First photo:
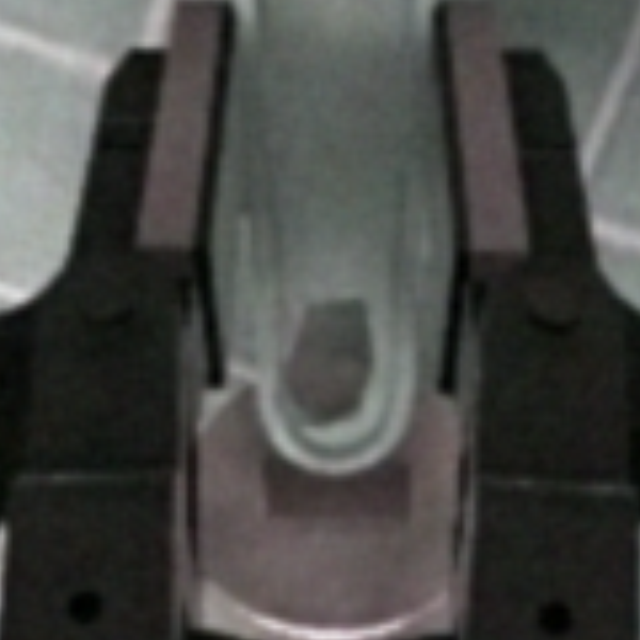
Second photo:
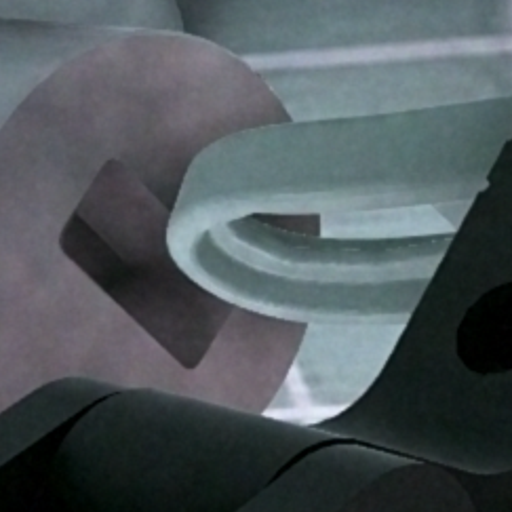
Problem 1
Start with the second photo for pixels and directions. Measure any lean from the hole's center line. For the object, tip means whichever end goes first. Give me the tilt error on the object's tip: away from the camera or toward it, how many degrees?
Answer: Toward the camera, 7°

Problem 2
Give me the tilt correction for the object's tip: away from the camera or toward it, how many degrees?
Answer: Away from the camera, 7°

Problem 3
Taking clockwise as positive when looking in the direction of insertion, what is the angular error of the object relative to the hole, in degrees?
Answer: -2°

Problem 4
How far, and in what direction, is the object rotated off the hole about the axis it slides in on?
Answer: 2 degrees counterclockwise

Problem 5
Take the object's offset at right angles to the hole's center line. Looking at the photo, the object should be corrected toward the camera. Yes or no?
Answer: Yes

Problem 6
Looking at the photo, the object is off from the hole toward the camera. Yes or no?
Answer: No

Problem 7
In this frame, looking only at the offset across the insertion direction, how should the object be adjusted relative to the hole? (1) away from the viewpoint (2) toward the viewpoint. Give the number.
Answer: 2

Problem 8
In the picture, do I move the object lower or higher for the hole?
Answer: Move it lower in the picture.

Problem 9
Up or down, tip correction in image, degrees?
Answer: Up 13°

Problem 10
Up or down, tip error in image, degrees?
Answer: Down 13°

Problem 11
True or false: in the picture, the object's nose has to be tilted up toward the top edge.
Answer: True
